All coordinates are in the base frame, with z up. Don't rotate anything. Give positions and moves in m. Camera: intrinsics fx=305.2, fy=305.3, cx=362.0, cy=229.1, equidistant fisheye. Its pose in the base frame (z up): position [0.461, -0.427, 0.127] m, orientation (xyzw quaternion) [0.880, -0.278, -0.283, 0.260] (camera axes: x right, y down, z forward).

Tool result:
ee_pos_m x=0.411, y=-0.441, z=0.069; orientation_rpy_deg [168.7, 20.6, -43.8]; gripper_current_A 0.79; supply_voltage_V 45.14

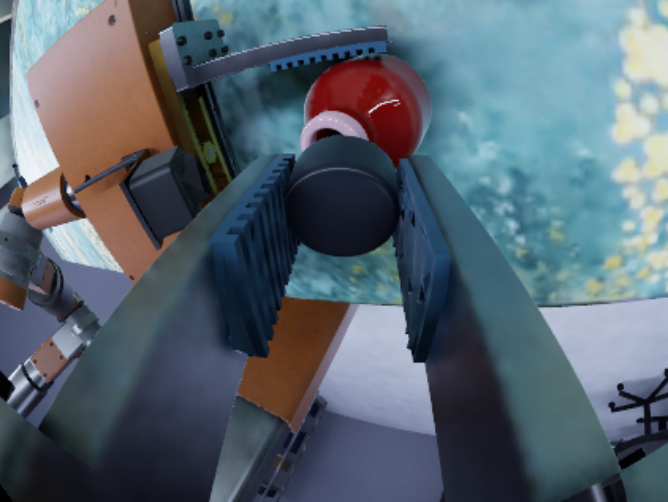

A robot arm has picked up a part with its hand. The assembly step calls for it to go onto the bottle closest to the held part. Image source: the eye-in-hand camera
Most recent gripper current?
0.79 A

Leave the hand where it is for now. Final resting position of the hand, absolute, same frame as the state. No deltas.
x=0.411, y=-0.441, z=0.069

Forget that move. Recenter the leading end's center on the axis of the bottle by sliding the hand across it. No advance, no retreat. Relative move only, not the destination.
x=-0.009, y=0.008, z=0.000
